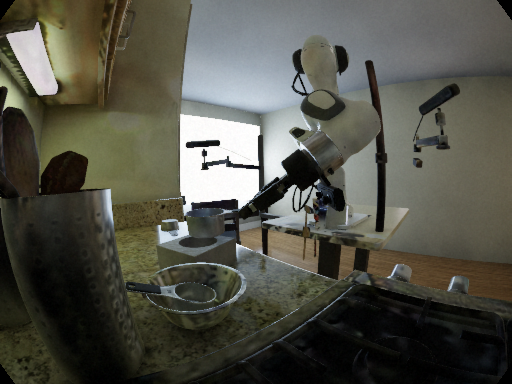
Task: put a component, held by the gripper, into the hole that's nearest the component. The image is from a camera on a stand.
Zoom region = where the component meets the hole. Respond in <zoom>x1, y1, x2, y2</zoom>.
<zoom>160, 180, 260, 280</zoom>
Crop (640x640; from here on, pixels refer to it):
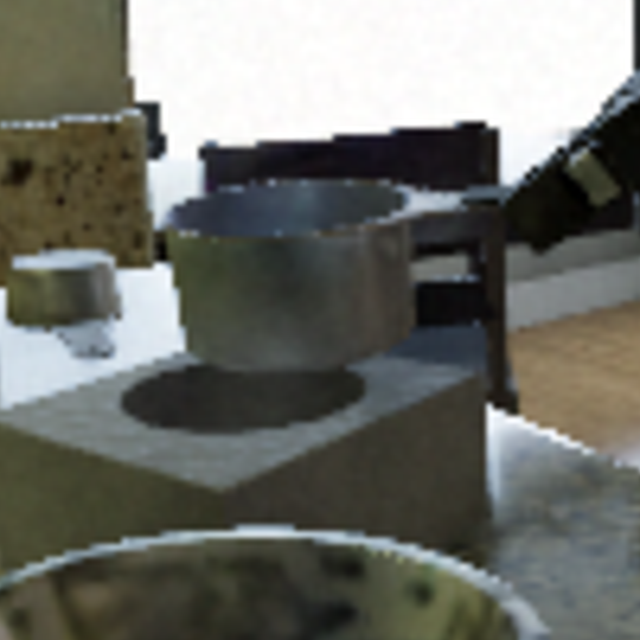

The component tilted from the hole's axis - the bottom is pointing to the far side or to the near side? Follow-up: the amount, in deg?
Far side, 3°

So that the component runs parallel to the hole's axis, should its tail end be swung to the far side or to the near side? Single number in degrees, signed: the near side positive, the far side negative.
-3

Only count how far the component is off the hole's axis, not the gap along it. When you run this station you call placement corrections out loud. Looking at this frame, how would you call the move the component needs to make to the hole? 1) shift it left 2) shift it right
1

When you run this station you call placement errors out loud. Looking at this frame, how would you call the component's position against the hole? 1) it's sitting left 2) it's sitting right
2

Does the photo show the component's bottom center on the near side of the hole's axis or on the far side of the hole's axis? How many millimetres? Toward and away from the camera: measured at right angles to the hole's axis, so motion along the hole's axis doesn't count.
Hard to tell from this view: somewhere between 9.0 mm to the near side and 21.0 mm to the far side. A closer look or another angle would help.

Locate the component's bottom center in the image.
[299, 336]

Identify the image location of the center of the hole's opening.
[243, 392]

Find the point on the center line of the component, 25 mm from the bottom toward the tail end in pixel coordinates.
[292, 266]

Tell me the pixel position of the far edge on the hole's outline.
[242, 358]

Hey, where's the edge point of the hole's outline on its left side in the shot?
[119, 399]

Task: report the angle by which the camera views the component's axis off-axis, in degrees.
72°

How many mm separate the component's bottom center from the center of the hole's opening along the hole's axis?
13.6 mm

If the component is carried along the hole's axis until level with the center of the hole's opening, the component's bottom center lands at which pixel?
[301, 374]
